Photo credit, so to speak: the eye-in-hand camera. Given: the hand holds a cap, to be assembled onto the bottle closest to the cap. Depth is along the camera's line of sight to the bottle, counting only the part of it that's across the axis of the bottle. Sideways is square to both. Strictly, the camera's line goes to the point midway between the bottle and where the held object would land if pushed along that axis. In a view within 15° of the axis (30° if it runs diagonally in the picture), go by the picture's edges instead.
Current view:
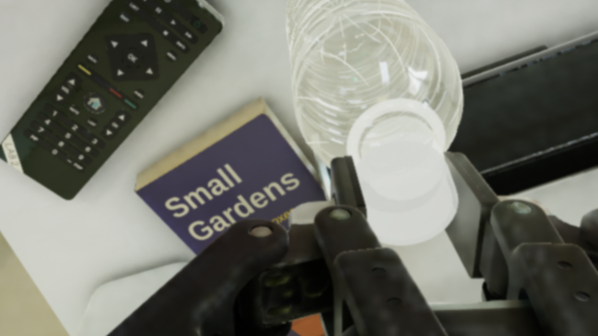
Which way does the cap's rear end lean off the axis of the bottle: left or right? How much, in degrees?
Left, 4.1 deg
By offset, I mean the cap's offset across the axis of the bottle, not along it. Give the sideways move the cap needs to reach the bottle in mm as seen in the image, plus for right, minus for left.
+3.2 mm
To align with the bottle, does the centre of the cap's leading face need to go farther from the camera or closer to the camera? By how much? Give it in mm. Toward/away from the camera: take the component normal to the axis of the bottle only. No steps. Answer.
Closer, 1.0 mm
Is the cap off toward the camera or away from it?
away
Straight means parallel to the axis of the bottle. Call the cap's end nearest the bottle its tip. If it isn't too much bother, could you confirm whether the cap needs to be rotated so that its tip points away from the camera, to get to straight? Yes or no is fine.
Yes
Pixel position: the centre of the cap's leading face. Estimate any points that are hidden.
[399, 180]
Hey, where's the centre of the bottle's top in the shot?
[405, 167]
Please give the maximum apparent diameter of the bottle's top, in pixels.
81 px
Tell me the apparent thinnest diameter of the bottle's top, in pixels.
67 px
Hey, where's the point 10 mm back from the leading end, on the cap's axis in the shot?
[405, 202]
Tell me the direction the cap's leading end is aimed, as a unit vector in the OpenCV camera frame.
[-0.02, -0.60, 0.80]
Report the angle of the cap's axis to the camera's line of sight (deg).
39.5 deg
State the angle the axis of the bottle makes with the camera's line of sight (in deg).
32.8 deg
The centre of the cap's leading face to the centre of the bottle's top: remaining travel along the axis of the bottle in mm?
3.9 mm
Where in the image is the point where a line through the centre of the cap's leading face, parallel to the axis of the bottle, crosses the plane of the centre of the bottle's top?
[396, 173]
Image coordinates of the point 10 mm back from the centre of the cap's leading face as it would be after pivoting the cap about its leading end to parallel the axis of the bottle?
[406, 199]
